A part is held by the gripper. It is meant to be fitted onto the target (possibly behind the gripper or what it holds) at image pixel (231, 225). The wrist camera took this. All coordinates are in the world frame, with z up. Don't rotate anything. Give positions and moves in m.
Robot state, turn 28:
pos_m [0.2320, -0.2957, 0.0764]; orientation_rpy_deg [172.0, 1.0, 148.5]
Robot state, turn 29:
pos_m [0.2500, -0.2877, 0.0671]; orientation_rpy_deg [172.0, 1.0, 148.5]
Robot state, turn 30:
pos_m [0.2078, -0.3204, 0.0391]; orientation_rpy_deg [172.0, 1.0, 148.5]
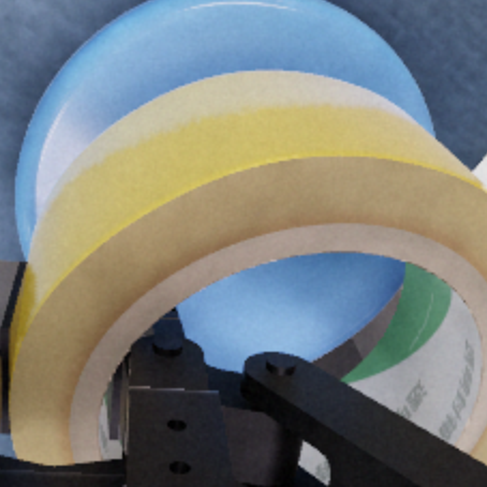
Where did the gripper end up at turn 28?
[0.2320, -0.2957, 0.0764]
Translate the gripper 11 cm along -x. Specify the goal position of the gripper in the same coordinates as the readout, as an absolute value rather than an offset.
[0.0978, -0.3204, 0.0391]
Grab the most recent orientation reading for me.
[172.0, 1.0, 148.5]
